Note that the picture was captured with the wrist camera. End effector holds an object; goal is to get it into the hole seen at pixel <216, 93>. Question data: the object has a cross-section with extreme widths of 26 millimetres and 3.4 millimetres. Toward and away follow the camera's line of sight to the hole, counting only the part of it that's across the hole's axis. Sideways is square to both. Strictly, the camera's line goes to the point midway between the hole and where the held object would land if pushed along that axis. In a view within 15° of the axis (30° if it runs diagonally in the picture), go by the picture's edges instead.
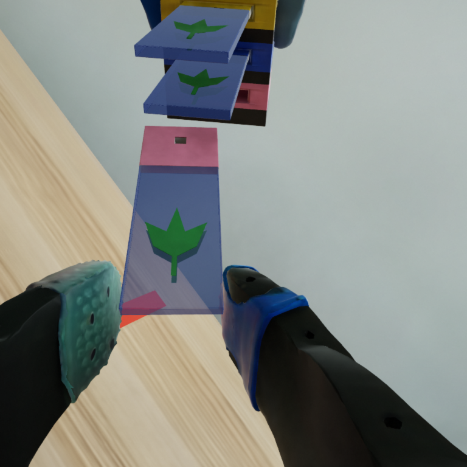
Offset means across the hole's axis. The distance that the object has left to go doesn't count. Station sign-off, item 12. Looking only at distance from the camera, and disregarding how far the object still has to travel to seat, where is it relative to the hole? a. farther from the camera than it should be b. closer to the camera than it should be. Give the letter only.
a
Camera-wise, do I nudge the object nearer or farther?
nearer
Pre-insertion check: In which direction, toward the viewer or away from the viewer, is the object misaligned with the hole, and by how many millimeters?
Away from the viewer, 4.5 mm
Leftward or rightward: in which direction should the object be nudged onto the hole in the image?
Rightward
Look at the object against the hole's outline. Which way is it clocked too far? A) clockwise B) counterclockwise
A
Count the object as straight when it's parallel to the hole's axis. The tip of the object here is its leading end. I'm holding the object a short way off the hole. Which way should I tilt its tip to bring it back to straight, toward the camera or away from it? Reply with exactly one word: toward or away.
away
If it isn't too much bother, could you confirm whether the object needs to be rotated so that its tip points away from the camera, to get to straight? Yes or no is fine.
Yes
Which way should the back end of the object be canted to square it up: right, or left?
It should be canted left.
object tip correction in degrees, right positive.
14
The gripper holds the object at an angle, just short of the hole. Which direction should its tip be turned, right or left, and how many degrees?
Right, 14 degrees
